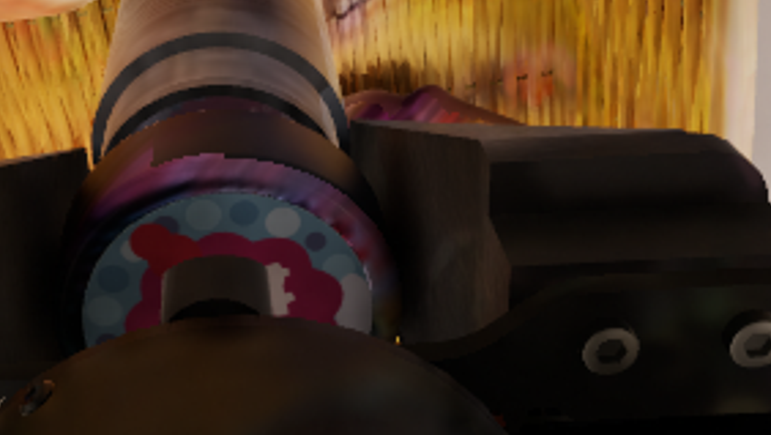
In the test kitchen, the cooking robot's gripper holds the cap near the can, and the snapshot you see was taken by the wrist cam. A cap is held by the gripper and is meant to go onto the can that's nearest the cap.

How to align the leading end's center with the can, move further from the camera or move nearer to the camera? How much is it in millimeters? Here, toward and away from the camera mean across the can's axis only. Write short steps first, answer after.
Leading end at (225, 257), can at (220, 196)
Gap along the axis ≈ 12.3 mm
Pushed straight on, it lands at (225, 212)
Its miss has a component of 16.3 px further from the camera
Scale that way ≈ 5.19 px/mm
Offset = 16.3 / 5.19 = 3.1 mm
Answer: Nearer, 3.1 mm
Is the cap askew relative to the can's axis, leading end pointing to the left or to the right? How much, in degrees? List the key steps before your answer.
Leading end at (225, 257)
10 mm back along its center line: (227, 293)
If it were straight, that would be at (225, 298)
The difference has a component of 1.6 px to the right
At about 6.95 px/mm, that's 1.6 / 6.95 = 0.2 mm
Its tail end leans asin(0.2 / 10) = 1° that way, so its leading end points to the left
Answer: Left, 1°
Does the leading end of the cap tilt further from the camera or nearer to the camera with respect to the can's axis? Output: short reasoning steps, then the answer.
Leading end at (225, 257)
10 mm back along its center line: (227, 293)
If it were straight, that would be at (225, 298)
The difference has a component of 5.2 px nearer to the camera
At about 5.49 px/mm, that's 5.2 / 5.49 = 0.9 mm
Its tail end leans asin(0.9 / 10) = 5° that way, so its leading end points further from the camera
Answer: Further
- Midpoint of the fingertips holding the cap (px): (219, 150)
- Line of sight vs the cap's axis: 31°
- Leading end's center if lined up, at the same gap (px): (220, 240)
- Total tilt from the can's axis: 6°
